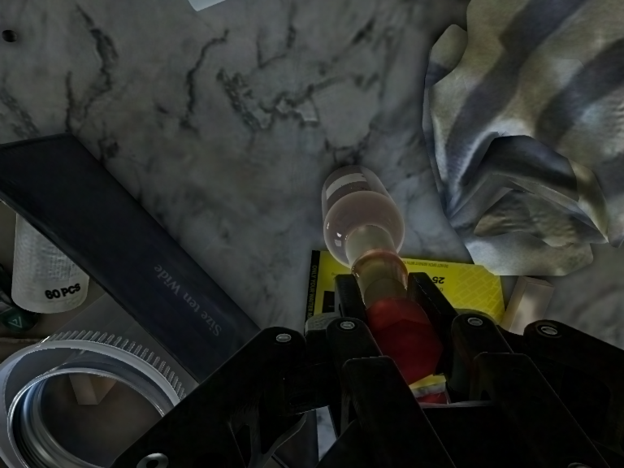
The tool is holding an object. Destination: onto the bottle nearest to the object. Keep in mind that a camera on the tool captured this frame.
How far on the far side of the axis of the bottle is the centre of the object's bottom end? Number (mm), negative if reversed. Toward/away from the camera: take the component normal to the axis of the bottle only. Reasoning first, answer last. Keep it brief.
Leading end at (393, 328), bottle at (385, 297)
Gap along the axis ≈ 34.2 mm
Pushed straight on, it lands at (379, 284)
Its miss has a component of 14.9 px closer to the camera
Scale that way ≈ 2.18 px/mm
Offset = 14.9 / 2.18 = 6.8 mm
Answer: -6.8
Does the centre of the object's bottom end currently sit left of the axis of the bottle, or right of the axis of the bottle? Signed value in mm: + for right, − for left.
-0.6
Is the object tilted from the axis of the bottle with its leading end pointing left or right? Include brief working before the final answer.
Leading end at (393, 328)
10 mm back along its center line: (400, 345)
If it were straight, that would be at (399, 345)
The difference has a component of 2.0 px right
At about 3.22 px/mm, that's 2.0 / 3.22 = 0.6 mm
Its back end leans asin(0.6 / 10) = 3° that way, so its leading end points left
Answer: left
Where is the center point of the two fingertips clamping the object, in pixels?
(379, 295)
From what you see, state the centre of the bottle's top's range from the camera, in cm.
18.5 cm
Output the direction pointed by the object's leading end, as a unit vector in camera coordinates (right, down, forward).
[-0.05, -0.32, 0.95]
